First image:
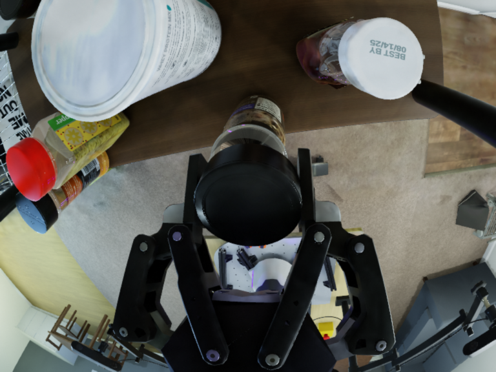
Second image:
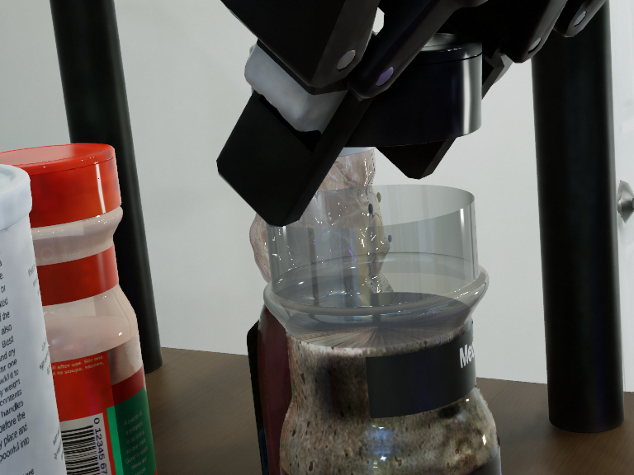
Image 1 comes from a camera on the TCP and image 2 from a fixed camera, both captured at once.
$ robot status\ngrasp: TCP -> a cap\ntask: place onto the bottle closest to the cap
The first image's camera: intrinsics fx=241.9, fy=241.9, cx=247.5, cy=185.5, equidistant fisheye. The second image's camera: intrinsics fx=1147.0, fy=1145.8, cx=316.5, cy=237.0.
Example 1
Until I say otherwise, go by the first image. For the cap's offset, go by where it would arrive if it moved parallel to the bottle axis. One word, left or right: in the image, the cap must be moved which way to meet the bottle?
left
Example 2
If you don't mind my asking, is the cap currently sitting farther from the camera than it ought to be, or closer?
closer
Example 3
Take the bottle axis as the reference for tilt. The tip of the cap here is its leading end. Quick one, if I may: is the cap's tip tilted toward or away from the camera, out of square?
Toward
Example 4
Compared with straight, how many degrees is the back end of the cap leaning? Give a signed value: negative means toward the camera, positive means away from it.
+4°
